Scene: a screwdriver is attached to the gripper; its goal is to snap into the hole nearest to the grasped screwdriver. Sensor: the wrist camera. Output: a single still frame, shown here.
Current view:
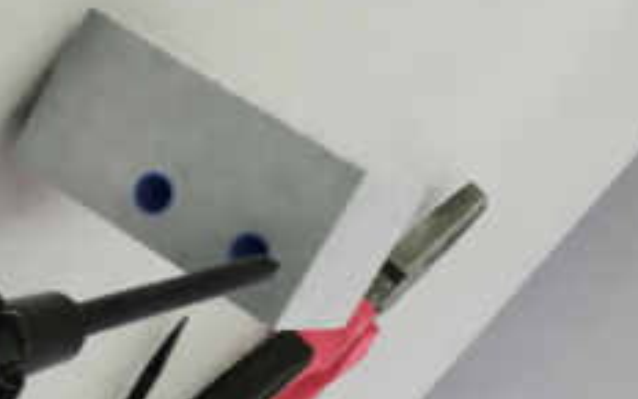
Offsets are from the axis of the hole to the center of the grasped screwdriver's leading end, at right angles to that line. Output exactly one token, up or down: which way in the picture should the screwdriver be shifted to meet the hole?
up
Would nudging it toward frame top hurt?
No
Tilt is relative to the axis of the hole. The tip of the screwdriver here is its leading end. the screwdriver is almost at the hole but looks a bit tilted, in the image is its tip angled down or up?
its tip is angled up.
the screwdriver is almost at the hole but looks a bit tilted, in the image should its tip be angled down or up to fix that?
its tip should be angled down.
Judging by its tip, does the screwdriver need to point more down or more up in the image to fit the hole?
down
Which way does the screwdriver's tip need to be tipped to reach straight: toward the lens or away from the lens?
Away from the lens, by 6°.
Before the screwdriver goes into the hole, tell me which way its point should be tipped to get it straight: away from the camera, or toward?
Away
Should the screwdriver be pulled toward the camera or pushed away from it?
pushed
